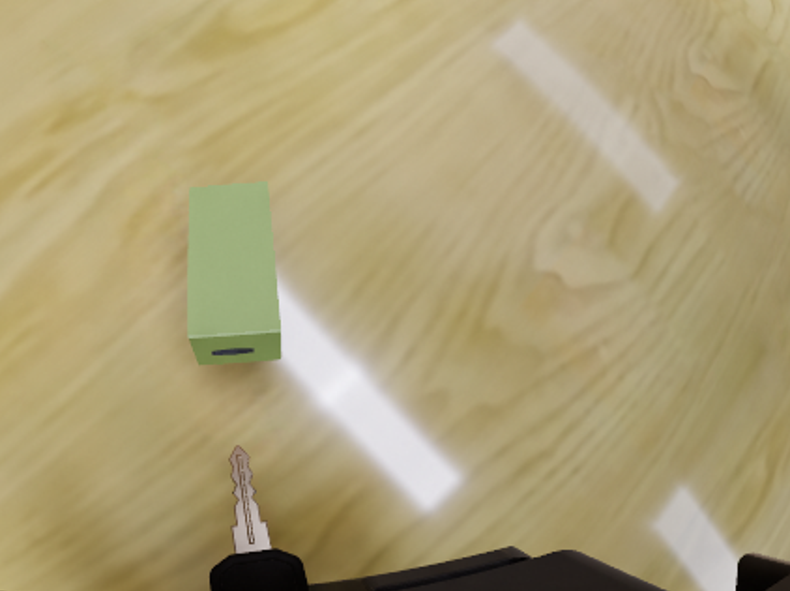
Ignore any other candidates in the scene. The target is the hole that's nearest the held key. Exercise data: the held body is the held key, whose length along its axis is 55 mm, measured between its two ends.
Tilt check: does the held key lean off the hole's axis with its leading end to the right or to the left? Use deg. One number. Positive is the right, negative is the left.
-5
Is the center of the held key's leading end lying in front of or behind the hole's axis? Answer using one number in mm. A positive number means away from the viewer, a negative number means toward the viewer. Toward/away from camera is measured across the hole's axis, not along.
+2.1
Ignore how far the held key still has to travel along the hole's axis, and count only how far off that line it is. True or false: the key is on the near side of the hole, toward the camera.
False
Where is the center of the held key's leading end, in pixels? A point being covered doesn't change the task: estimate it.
(237, 445)
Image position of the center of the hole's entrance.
(232, 351)
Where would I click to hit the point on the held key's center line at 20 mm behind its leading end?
(250, 531)
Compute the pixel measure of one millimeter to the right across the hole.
4.2
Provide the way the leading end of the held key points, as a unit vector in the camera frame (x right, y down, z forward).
[-0.16, -0.85, 0.50]
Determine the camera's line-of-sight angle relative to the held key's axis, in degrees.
78
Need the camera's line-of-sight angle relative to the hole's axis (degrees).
66
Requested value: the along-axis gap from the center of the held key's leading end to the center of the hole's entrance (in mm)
22.8
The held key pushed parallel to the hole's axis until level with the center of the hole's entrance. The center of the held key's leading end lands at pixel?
(232, 355)
